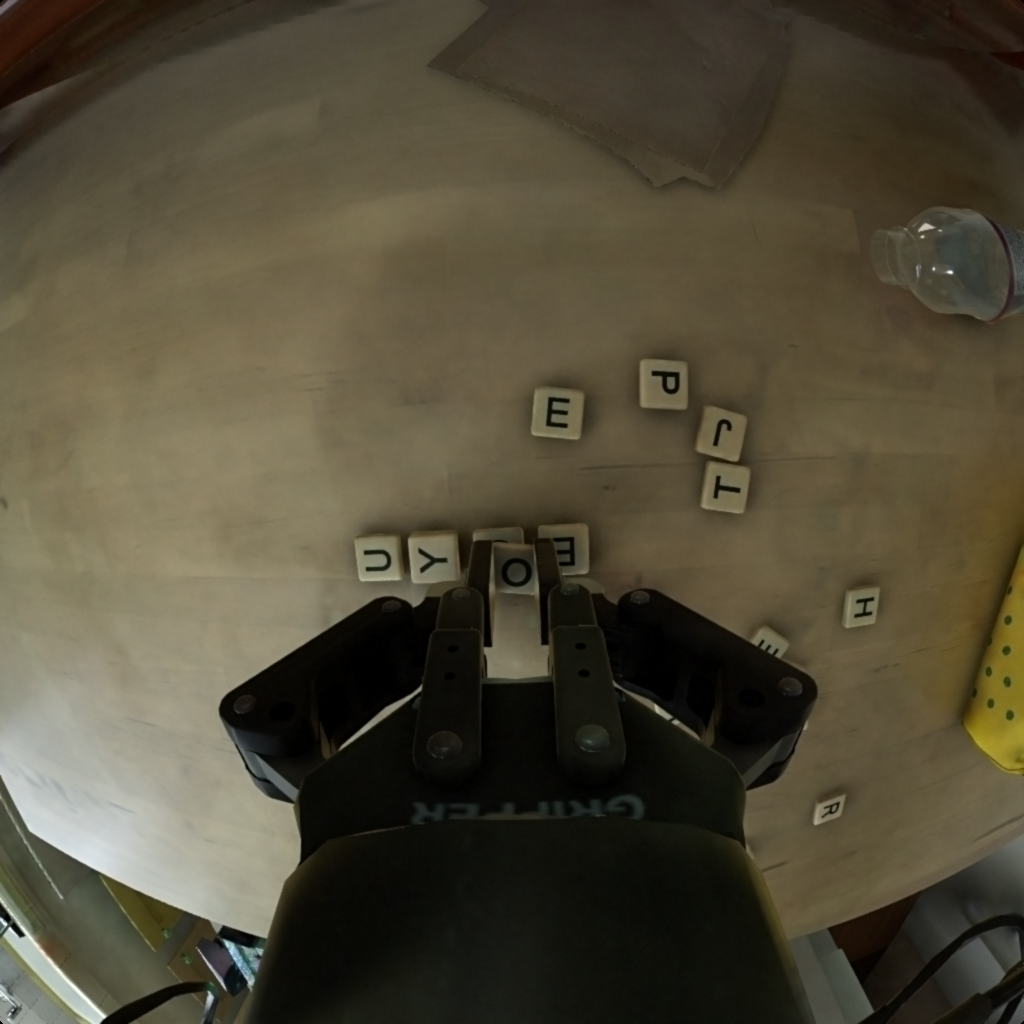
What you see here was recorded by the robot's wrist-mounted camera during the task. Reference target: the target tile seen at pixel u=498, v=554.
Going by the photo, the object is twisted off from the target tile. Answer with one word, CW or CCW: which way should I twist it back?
CCW
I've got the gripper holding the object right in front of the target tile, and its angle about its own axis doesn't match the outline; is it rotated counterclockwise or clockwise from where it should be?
It's rotated 8.3° clockwise from where it should be.
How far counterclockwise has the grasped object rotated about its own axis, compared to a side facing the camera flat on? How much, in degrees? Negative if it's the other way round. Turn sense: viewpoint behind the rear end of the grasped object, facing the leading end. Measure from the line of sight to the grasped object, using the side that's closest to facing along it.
-1.5
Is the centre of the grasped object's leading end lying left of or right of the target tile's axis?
right
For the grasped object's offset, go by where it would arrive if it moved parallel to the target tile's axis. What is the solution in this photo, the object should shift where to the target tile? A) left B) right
A
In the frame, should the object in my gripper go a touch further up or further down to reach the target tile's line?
up
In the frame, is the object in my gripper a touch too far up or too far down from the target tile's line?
down
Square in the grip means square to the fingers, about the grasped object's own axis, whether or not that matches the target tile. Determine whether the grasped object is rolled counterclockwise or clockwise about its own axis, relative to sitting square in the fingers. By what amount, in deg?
5.6 degrees clockwise
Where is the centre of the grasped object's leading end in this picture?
(516, 566)
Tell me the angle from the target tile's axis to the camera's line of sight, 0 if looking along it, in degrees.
13.8
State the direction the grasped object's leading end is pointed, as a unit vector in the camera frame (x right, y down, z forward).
[0.03, -0.37, 0.93]
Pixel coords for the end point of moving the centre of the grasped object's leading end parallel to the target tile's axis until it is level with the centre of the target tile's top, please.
(516, 562)
